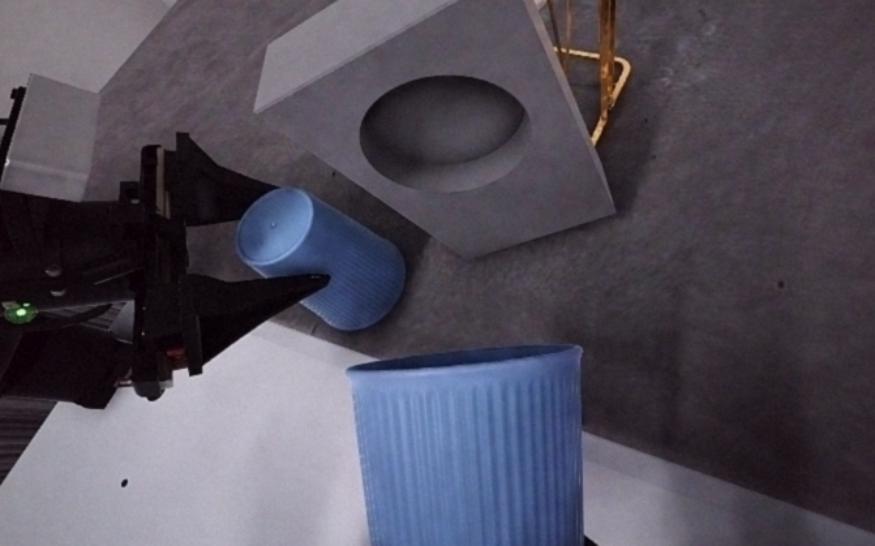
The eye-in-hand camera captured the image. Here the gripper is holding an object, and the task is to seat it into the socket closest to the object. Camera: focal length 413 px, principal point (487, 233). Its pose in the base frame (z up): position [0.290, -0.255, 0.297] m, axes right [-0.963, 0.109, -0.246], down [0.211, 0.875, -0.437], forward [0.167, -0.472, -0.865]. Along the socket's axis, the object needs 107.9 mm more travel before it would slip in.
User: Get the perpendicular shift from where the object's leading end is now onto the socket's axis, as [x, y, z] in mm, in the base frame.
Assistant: [2.7, 0.0, -8.3]

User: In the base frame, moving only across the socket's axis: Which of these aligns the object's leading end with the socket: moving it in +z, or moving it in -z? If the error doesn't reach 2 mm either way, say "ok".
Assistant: -z

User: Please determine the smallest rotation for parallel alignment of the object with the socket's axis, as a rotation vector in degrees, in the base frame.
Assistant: [15, 0, 5]

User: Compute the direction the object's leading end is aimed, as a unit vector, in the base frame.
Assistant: [-0.08, -0.96, 0.26]

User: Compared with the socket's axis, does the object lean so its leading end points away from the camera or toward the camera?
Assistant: toward

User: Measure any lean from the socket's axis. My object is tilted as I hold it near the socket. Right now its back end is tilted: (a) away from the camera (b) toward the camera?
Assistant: a

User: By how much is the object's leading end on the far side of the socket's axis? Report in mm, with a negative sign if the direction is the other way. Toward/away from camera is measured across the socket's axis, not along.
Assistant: -8.7

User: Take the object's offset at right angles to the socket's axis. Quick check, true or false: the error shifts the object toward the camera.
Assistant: True

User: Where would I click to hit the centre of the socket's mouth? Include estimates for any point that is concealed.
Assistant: (447, 144)

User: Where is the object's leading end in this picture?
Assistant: (466, 355)

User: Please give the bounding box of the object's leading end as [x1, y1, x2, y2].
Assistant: [345, 343, 582, 371]

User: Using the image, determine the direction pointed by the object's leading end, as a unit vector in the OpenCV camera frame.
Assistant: [-0.09, -0.97, 0.22]

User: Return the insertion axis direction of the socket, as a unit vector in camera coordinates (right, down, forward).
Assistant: [-0.11, -0.87, 0.47]

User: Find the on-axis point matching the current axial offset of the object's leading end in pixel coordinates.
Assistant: (465, 360)

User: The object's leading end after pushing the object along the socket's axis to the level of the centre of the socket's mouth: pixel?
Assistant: (447, 132)
